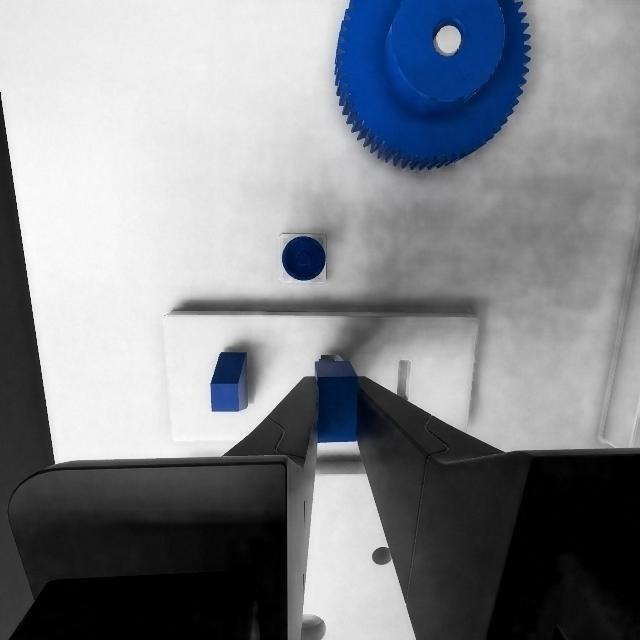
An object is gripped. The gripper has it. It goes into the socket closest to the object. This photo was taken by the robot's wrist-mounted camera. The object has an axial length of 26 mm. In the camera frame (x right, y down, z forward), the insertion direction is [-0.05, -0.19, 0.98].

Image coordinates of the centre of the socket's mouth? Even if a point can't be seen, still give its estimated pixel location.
(333, 378)

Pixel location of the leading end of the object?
(329, 380)

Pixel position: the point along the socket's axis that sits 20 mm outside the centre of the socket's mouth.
(339, 401)

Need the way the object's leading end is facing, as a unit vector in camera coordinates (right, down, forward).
[-0.07, -0.17, 0.98]

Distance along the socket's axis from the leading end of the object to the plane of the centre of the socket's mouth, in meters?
0.0013 m

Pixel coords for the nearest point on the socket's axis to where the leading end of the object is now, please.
(334, 379)

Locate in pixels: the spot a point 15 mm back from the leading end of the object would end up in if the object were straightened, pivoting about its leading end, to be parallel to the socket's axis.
(332, 396)

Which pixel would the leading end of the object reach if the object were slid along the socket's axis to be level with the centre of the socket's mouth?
(328, 378)
